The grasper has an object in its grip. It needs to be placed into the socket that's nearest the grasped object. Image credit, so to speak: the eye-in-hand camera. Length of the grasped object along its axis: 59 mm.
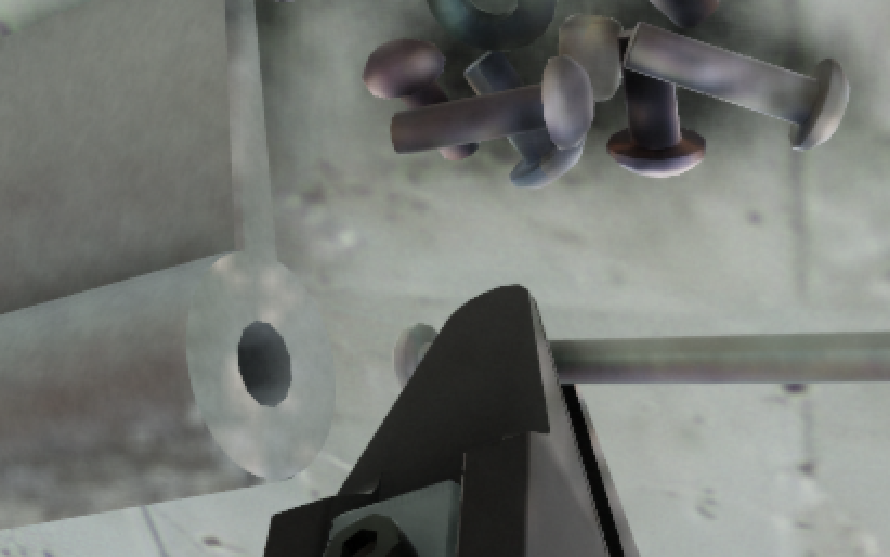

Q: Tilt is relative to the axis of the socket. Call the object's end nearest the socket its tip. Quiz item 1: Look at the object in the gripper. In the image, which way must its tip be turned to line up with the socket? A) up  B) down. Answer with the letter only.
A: B

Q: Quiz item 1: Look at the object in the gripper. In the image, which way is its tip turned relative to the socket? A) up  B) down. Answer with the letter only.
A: A

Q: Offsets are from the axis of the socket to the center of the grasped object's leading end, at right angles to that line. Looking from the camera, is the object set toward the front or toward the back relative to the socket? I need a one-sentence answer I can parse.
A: It is set toward the back.

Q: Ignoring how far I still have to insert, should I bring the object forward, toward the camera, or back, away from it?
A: I should bring it forward.

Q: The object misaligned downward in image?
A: Yes

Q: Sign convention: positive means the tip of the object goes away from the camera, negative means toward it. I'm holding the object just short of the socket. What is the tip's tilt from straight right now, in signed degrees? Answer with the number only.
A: 10.2
